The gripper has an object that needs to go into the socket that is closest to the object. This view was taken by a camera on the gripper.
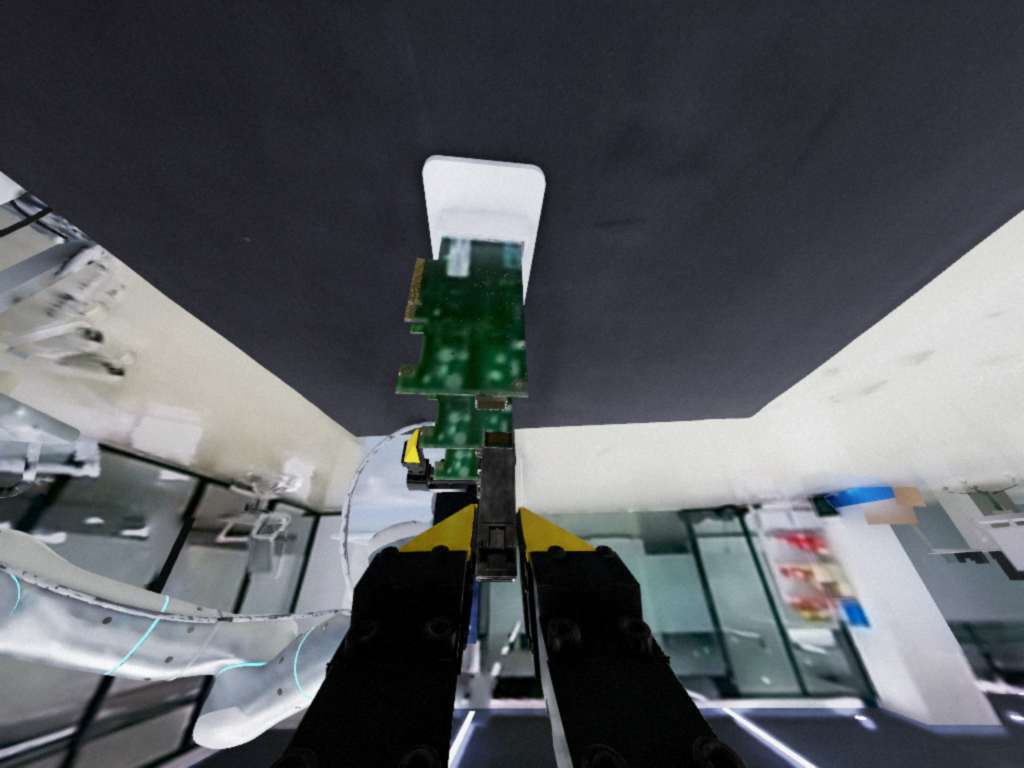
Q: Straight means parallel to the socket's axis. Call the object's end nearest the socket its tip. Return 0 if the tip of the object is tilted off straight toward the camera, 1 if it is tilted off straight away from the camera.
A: 1
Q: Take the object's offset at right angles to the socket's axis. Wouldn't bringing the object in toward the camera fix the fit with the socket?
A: No
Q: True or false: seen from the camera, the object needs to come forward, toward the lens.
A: False
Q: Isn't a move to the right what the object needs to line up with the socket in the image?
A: No
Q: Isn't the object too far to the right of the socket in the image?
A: Yes
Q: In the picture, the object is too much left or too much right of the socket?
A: Too much right
